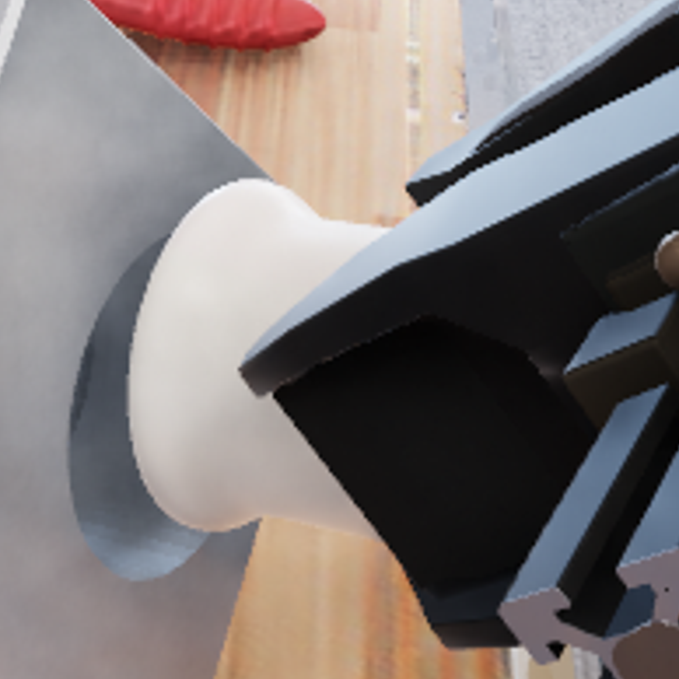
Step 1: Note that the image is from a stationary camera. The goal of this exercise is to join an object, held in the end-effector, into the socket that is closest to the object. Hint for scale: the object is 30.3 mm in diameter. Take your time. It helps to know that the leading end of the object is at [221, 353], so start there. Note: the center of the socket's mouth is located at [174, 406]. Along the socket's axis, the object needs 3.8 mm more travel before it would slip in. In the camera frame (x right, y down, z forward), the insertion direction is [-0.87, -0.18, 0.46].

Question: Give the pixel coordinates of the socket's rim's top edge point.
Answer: [209, 232]

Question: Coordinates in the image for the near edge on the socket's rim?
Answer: [74, 389]

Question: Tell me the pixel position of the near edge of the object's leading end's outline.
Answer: [127, 331]

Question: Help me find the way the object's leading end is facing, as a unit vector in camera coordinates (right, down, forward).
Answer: [-0.87, -0.18, 0.45]

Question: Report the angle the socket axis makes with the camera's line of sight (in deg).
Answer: 59 degrees

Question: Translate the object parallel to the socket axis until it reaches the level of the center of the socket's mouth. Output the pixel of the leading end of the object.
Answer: [183, 346]

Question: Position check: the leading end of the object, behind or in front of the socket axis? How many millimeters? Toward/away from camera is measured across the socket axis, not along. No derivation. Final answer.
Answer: in front, 0.5 mm

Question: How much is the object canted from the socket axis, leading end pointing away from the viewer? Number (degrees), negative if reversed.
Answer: 0

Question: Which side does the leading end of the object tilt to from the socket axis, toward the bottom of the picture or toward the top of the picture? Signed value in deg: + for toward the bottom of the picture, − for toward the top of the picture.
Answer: 0

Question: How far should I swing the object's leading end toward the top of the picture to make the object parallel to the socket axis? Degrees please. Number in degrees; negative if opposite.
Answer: 0

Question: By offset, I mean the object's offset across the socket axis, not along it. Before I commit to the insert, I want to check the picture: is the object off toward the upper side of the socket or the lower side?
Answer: It's off toward the upper side in the picture.

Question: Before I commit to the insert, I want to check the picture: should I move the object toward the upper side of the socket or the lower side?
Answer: Move it toward the lower side in the picture.
